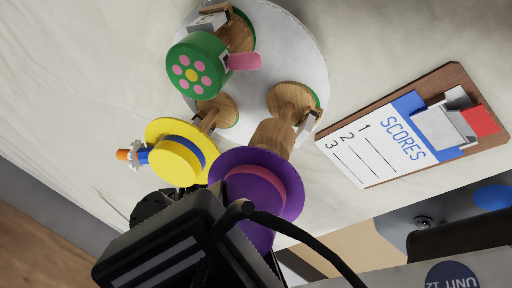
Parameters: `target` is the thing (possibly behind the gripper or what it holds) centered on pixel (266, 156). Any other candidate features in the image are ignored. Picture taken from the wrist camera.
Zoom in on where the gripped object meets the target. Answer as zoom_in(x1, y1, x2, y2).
zoom_in(170, 130, 310, 270)
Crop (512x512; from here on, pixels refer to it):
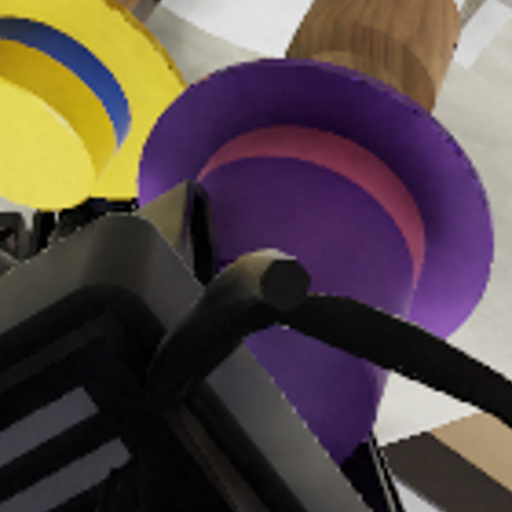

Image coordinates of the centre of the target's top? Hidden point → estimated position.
[351, 97]

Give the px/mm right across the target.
4.3

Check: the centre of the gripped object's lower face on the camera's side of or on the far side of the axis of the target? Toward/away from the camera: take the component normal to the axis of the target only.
Camera's side

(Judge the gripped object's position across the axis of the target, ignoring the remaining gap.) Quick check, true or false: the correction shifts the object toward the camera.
False

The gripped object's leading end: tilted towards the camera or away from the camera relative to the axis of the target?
Away

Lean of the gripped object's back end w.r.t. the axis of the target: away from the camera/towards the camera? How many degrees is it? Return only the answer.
14.5° towards

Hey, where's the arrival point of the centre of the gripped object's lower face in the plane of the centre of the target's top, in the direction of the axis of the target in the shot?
[367, 93]

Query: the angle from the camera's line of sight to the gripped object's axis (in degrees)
39.9

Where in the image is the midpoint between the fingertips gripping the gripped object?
[259, 311]

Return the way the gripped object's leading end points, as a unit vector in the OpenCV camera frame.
[0.27, -0.46, 0.85]

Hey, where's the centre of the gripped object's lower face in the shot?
[311, 219]

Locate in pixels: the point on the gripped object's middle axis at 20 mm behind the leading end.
[283, 280]
